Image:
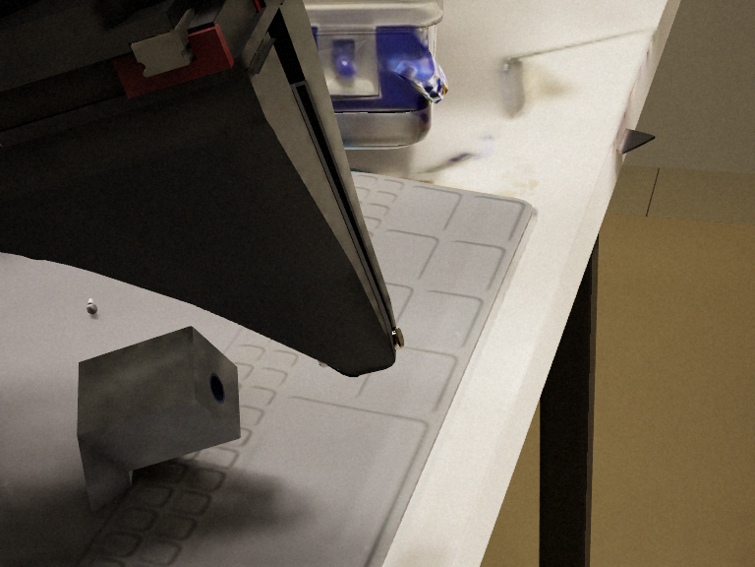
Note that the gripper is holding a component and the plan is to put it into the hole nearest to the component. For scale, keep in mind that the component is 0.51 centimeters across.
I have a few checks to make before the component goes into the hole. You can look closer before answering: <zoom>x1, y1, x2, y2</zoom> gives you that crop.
<zoom>170, 240, 440, 510</zoom>
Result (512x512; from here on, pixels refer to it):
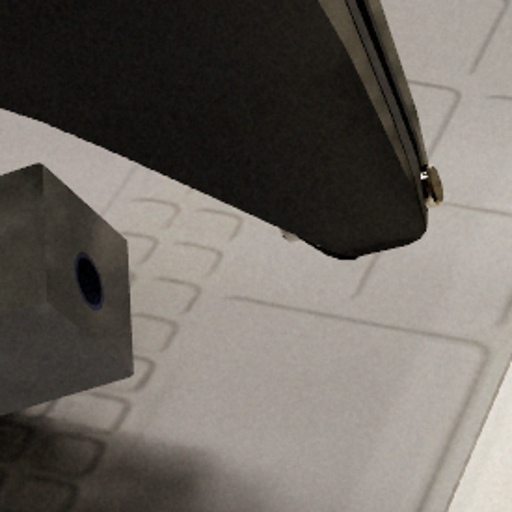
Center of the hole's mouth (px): (89, 281)
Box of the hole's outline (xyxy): [77, 257, 101, 305]
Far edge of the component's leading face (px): (289, 220)
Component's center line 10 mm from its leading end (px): (361, 202)
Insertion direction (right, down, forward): [-0.91, 0.29, 0.28]
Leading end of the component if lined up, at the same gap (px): (283, 221)
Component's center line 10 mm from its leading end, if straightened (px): (359, 198)
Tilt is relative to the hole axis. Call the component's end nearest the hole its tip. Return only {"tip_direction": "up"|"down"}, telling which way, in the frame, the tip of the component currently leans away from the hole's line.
{"tip_direction": "up"}
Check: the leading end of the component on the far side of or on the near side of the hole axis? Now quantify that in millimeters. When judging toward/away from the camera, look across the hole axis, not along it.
0.3 mm to the near side
